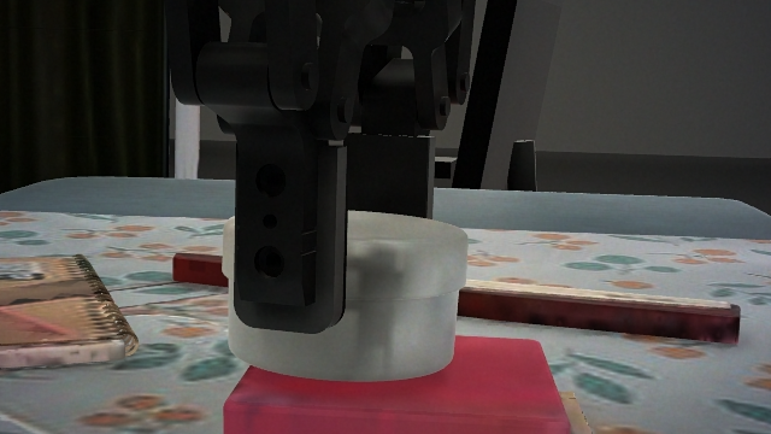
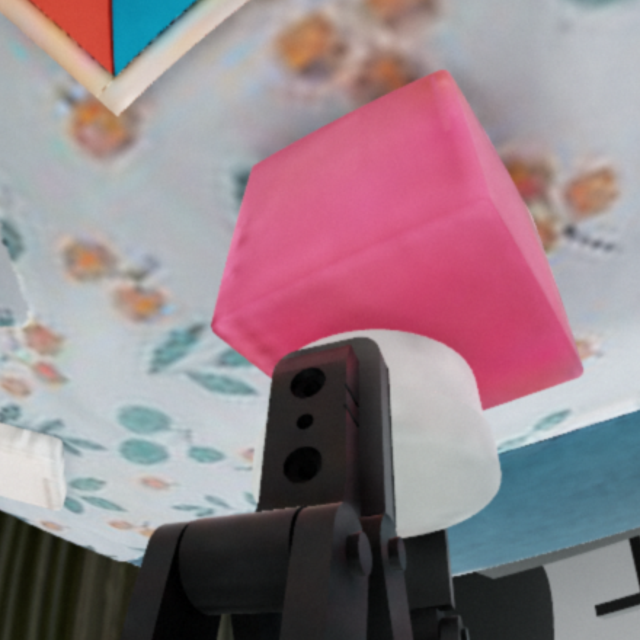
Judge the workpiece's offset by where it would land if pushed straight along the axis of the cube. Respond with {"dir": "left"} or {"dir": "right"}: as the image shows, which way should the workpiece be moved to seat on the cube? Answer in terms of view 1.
{"dir": "right"}

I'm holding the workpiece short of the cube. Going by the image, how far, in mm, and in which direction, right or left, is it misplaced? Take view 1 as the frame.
15 mm, left

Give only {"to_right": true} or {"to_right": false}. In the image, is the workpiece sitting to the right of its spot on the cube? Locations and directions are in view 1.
{"to_right": false}

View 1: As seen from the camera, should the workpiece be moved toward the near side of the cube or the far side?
far

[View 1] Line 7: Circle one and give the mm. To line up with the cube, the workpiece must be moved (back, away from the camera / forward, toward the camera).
Back, away from the camera, 3 mm

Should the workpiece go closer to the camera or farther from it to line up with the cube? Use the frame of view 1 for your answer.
Farther
